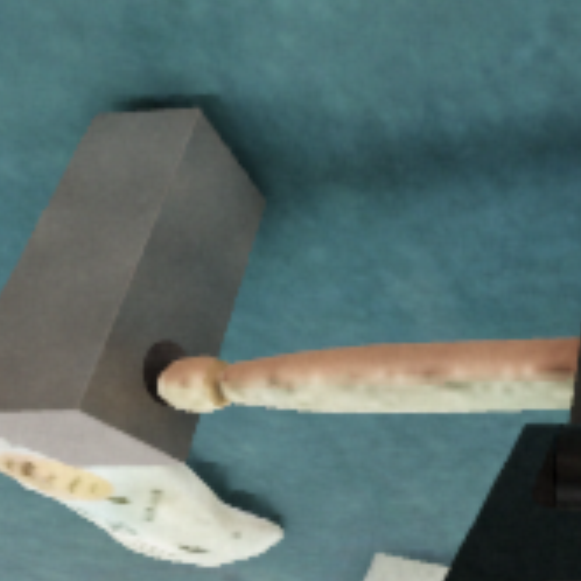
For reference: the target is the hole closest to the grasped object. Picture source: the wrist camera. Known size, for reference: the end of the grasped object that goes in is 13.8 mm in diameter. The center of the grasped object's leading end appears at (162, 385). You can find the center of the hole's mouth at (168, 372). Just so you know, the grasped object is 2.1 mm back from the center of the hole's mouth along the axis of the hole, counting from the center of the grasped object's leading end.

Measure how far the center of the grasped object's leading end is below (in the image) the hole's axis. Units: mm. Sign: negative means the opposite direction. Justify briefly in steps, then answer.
Leading end at (162, 385), hole at (168, 372)
Gap along the axis ≈ 2.1 mm
Pushed straight in, it lands at (154, 385)
Its miss has a component of 12.1 px toward the bottom of the picture
Scale that way ≈ 3.97 px/mm
Offset = 12.1 / 3.97 = 3.0 mm
=> +3.0
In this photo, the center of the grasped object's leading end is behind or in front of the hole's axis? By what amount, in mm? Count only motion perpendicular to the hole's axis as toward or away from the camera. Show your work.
Leading end at (162, 385), hole at (168, 372)
Gap along the axis ≈ 2.1 mm
Pushed straight in, it lands at (154, 385)
Its miss has a component of 14.2 px toward the viewer
Scale that way ≈ 2.93 px/mm
Offset = 14.2 / 2.93 = 4.8 mm
=> in front, 4.8 mm
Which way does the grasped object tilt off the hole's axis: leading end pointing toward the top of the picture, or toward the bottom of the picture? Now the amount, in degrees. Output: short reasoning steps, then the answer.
Leading end at (162, 385)
50 mm back along its center line: (352, 379)
If it were straight, that would be at (358, 380)
The difference has a component of 1.1 px toward the top of the picture
At about 4.18 px/mm, that's 1.1 / 4.18 = 0.3 mm
Its back end leans asin(0.3 / 50) = 0° that way
=> 0°
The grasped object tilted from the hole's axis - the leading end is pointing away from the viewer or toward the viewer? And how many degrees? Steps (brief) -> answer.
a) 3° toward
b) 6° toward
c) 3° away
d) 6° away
If it were straight, the grasped object would be seen about 52° from end-on
It's seen about 49° from end-on
Its back end leans 52 - 49 = 3° toward the viewer, so its leading end points away from the viewer
=> c
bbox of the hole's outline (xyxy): [142, 339, 191, 406]
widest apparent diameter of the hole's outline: 66 px
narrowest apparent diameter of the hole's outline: 48 px
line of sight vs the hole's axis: 53°
